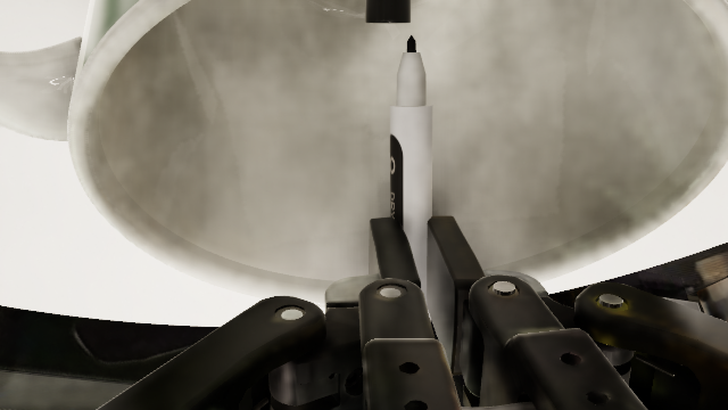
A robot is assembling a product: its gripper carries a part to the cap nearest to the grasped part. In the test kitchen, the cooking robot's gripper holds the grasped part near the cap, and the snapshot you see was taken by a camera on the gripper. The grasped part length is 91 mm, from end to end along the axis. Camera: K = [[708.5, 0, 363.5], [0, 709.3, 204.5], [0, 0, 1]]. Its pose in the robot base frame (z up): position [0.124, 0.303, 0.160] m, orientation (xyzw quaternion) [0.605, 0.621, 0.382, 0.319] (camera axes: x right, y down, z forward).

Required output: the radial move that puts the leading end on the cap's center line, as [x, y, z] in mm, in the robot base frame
[-1.6, -5.7, 1.5]
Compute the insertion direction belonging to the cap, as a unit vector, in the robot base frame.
[-0.70, 0.00, -0.72]
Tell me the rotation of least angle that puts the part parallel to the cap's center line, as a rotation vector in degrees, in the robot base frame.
[0, 1, 0]
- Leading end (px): (411, 34)
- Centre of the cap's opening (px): (388, 23)
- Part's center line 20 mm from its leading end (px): (411, 122)
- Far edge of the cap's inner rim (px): (388, 23)
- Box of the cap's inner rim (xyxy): [371, 22, 404, 23]
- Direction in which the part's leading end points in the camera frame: [-0.01, -0.98, -0.22]
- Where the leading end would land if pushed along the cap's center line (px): (411, 23)
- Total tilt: 1.0°
